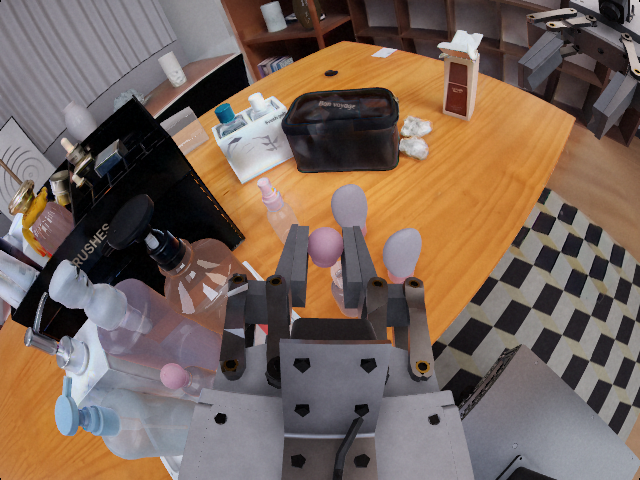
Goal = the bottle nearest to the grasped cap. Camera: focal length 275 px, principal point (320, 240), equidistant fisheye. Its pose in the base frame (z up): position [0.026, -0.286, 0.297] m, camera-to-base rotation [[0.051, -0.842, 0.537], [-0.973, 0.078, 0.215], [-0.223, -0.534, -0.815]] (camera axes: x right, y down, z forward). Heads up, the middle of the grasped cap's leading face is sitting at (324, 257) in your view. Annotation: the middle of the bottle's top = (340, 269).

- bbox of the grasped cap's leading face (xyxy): [311, 247, 337, 268]
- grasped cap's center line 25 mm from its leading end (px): (325, 233)
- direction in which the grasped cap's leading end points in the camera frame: [-0.03, 0.66, 0.75]
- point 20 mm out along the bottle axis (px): (336, 258)
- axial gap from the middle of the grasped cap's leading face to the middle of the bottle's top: 35.9 mm
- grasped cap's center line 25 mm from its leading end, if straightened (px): (316, 238)
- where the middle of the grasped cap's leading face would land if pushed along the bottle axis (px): (333, 277)

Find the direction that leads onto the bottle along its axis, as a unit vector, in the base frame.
[0.00, 0.00, -1.00]

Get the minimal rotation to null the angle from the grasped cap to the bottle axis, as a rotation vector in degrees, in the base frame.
[-14, -9, 0]

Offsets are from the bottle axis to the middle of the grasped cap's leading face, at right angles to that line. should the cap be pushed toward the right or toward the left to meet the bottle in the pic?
toward the right

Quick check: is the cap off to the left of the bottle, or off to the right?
It's off to the left.

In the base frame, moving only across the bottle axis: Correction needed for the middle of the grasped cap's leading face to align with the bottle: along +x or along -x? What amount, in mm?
+x, 7.6 mm

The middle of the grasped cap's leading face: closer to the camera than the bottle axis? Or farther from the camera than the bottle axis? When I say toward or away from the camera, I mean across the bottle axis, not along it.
closer

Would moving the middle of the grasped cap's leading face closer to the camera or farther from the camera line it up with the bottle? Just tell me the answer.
farther

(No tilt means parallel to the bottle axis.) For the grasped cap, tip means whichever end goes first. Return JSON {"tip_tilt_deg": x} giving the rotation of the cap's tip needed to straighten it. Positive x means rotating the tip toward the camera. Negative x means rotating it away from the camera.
{"tip_tilt_deg": -4}

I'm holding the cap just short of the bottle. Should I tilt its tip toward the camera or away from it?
Away from the camera.
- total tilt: 17°
